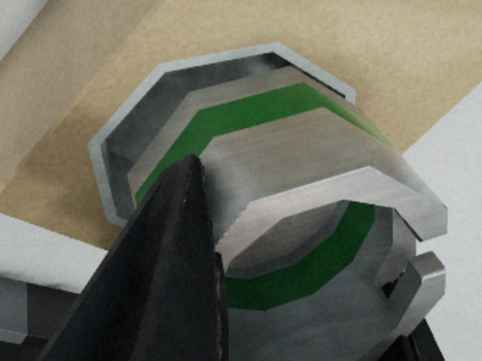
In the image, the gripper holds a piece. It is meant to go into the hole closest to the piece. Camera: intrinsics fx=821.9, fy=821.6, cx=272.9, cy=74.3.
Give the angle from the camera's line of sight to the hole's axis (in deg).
45
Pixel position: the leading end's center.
(252, 179)
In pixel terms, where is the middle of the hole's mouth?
(229, 156)
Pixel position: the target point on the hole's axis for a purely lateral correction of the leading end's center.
(238, 184)
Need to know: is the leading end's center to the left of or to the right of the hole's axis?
right
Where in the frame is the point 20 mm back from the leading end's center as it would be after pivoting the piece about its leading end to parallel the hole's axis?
(282, 269)
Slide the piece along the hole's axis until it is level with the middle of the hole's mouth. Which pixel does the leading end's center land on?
(243, 152)
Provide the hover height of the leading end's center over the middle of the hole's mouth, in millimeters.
7
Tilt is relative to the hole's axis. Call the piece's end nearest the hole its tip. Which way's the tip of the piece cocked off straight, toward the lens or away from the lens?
Away
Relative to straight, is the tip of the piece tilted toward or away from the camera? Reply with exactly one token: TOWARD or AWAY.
AWAY
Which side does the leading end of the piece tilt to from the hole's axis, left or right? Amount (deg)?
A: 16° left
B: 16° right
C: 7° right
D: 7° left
D
